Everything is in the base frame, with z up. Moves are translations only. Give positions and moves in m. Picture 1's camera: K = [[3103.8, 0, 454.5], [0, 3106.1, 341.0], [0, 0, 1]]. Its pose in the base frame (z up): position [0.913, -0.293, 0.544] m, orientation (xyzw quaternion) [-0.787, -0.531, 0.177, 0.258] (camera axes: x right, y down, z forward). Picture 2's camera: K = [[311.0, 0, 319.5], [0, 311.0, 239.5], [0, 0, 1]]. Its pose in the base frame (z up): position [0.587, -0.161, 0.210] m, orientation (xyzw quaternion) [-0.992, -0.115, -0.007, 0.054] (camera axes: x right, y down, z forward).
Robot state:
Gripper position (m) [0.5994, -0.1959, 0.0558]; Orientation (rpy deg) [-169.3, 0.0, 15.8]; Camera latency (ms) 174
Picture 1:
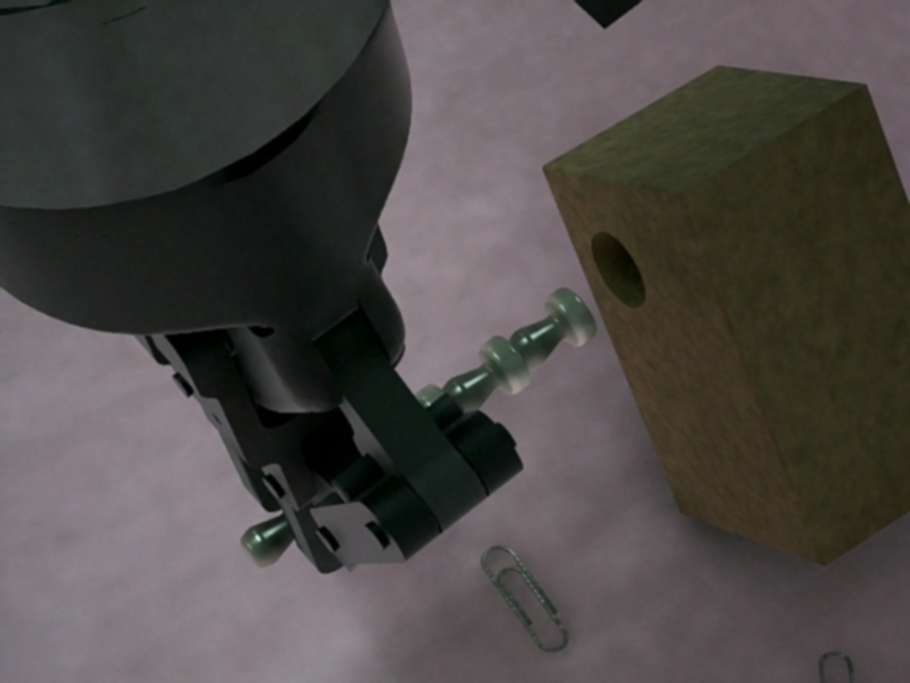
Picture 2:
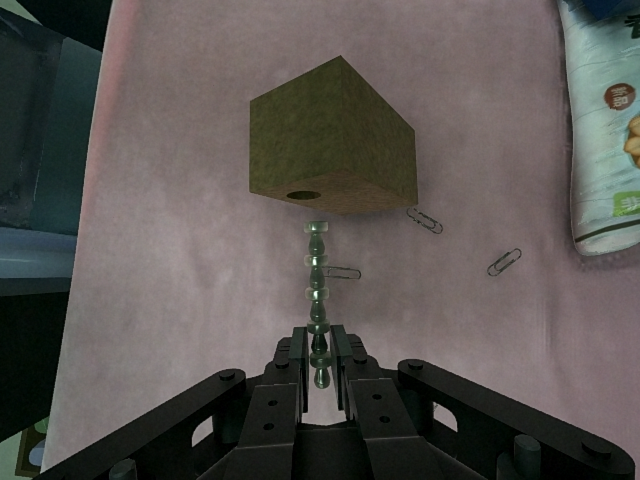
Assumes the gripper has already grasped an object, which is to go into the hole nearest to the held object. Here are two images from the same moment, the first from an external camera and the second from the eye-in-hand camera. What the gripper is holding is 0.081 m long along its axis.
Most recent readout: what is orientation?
[-169.3, 0.0, 15.8]
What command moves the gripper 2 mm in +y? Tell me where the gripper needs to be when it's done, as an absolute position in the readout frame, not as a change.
[0.5994, -0.1939, 0.0558]
